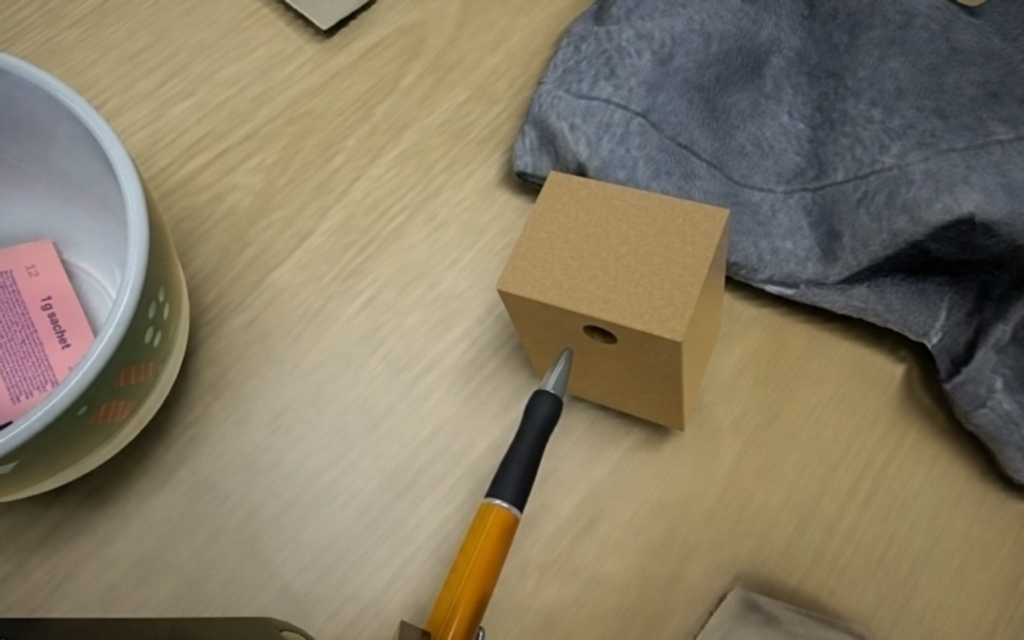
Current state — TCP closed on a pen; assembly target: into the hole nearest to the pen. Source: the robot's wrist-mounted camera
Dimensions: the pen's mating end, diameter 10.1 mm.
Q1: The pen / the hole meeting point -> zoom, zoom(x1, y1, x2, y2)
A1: zoom(470, 260, 690, 480)
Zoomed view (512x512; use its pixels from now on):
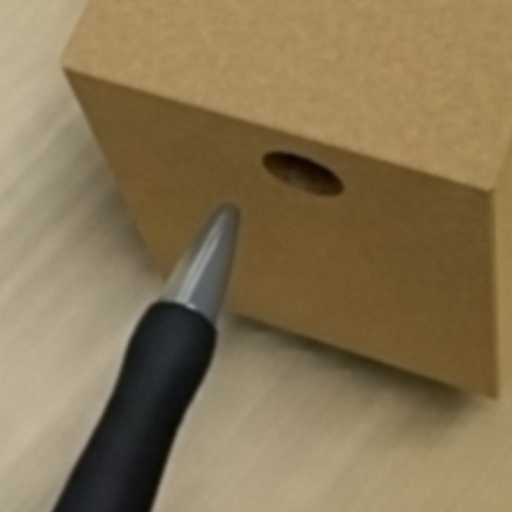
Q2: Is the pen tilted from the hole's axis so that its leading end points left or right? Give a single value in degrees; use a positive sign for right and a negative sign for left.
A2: 0
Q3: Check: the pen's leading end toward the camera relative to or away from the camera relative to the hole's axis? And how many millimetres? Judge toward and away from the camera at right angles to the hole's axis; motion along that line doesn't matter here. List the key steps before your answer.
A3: Leading end at [231, 207], hole at [302, 174]
Gap along the axis ≈ 7.3 mm
Pushed straight in, it lands at [251, 158]
Its miss has a component of 4.9 px away from the camera
Scale that way ≈ 2.89 px/mm
Offset = 4.9 / 2.89 = 1.7 mm
So: Away, 1.7 mm
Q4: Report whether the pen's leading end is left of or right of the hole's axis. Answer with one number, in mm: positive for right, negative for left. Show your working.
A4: Leading end at [231, 207], hole at [302, 174]
Gap along the axis ≈ 7.3 mm
Pushed straight in, it lands at [251, 158]
Its miss has a component of 53.1 px left
Scale that way ≈ 7.9 px/mm
Offset = 53.1 / 7.9 = 6.7 mm
So: -6.7
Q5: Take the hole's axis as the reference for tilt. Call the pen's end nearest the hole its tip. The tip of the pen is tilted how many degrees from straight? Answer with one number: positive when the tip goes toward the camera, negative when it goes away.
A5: -11°
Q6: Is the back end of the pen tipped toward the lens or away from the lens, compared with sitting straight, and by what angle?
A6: Toward the lens, 11°
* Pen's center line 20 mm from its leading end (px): [175, 338]
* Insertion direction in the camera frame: [0.40, -0.85, 0.34]
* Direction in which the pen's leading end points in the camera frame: [0.37, -0.77, 0.52]
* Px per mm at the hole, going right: 8.0
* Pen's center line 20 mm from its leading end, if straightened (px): [170, 349]
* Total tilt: 11°
